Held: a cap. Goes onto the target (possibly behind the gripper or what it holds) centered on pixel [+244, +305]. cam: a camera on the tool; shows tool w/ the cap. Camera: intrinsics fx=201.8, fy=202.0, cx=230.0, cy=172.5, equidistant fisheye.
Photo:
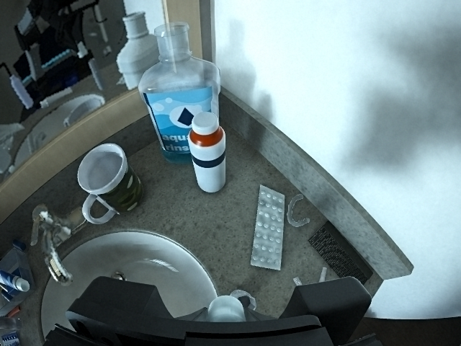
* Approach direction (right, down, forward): [-0.02, 0.52, 0.85]
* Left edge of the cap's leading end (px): (209, 309)
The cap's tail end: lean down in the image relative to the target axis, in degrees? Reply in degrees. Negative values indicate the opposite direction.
15
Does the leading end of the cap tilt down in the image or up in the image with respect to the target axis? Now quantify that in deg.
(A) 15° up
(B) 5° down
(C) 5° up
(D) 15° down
A
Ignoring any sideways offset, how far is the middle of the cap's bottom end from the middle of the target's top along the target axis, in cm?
Can't tell exactly when looking along the axis: roughly 1.60 to 3.90 cm. A side view would settle it.
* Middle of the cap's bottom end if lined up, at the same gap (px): (248, 308)
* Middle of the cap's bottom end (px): (226, 309)
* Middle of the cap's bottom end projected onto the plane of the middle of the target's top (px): (226, 306)
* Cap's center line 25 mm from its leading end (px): (226, 320)
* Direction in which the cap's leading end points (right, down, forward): [-0.02, 0.29, 0.96]
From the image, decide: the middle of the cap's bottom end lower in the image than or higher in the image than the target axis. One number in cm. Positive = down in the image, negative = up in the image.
0.09
